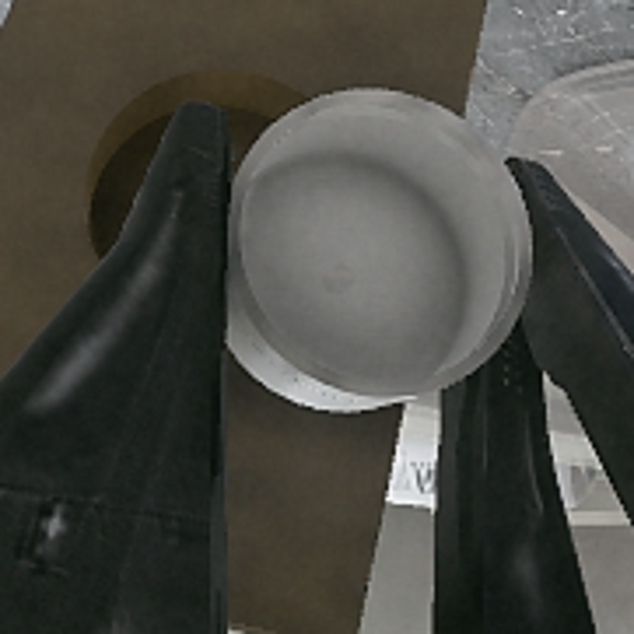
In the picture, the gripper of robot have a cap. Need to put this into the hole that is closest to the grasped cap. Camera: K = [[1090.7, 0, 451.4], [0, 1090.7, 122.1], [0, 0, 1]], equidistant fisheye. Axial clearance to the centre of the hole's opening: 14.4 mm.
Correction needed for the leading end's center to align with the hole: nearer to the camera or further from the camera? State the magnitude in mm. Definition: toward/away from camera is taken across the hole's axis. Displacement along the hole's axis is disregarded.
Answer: 8.3 mm further

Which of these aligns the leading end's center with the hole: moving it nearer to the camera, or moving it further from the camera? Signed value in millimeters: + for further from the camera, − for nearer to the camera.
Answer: 8.3

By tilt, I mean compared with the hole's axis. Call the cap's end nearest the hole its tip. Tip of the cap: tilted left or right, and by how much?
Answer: Left by 3.1°
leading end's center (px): (338, 280)
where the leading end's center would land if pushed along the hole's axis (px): (318, 308)
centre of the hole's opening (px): (226, 198)
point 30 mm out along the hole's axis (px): (250, 104)

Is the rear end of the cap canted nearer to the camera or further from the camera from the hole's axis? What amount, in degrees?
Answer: 1.9° nearer
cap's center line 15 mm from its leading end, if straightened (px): (365, 242)
